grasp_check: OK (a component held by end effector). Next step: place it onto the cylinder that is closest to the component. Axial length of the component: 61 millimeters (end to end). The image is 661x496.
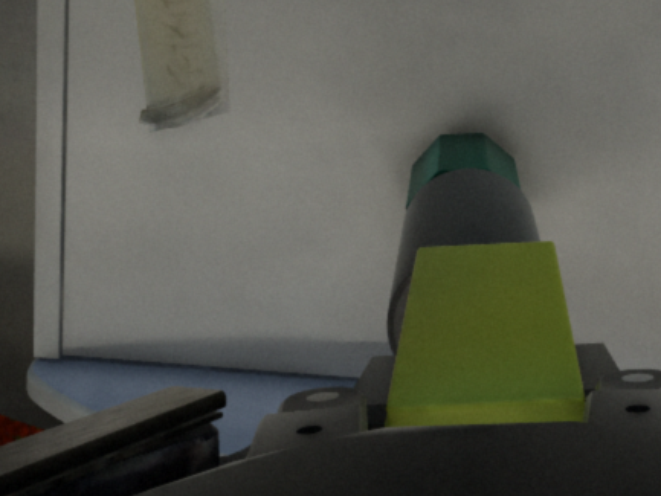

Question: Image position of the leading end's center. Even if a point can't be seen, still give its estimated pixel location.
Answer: (488, 307)
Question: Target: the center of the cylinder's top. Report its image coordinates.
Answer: (472, 326)
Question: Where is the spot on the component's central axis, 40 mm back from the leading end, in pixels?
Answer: (489, 413)
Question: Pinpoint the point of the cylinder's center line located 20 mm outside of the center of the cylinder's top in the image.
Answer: (474, 369)
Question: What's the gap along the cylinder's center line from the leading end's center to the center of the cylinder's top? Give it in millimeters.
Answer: 28.6 mm
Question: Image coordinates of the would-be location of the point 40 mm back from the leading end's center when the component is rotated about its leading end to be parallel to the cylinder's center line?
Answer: (497, 419)
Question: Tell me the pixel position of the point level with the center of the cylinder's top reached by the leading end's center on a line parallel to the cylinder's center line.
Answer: (484, 251)
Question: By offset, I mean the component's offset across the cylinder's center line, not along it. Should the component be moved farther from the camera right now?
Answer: Yes
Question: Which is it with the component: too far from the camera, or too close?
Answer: Too close to the camera, 20.3 mm.
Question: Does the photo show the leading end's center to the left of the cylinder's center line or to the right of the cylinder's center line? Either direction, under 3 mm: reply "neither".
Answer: Right
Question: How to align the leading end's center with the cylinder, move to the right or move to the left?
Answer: Left
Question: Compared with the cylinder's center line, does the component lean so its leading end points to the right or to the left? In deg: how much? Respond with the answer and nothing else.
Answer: Right, 2°
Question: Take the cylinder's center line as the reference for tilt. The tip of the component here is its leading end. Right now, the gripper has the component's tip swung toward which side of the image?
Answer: Right
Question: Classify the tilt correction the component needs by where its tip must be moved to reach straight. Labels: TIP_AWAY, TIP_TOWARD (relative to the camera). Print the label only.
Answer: TIP_TOWARD
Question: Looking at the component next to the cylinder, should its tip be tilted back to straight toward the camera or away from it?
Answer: Its tip should be tilted back toward the camera.
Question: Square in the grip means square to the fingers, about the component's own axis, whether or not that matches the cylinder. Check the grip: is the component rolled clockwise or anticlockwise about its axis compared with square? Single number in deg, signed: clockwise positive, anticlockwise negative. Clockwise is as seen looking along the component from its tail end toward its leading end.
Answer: 0
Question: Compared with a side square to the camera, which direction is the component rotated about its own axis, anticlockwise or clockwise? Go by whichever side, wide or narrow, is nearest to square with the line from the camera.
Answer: Anticlockwise
